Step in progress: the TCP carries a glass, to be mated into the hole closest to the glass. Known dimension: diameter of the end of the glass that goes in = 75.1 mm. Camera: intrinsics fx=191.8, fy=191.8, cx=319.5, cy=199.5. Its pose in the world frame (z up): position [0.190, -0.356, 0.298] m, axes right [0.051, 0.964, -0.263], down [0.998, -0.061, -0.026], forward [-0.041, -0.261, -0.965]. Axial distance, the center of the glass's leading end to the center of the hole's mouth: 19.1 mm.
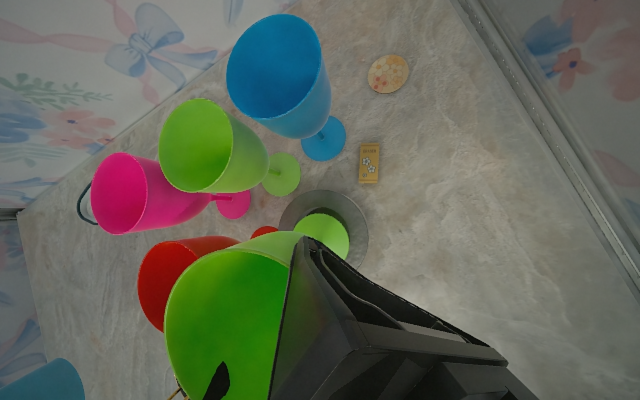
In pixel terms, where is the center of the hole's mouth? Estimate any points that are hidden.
(320, 236)
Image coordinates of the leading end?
(319, 242)
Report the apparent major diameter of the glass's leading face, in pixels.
60
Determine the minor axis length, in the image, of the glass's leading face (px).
56
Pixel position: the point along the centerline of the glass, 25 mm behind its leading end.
(315, 248)
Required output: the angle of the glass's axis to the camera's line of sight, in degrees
19
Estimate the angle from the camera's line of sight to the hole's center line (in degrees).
18
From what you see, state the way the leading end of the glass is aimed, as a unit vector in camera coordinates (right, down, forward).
[0.19, -0.05, 0.98]
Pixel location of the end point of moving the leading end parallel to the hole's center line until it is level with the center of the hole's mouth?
(323, 240)
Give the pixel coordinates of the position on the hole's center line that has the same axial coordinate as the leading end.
(316, 238)
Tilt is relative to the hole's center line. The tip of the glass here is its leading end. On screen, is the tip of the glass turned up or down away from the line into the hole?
up
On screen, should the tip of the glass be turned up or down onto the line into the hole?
down
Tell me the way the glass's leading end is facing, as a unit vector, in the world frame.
[-0.08, -0.07, -0.99]
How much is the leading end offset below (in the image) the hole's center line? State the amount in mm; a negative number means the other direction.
5.0
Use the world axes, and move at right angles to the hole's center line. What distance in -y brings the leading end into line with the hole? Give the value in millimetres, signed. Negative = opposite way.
3.9
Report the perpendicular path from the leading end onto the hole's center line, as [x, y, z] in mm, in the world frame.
[-5.2, -3.9, 0.0]
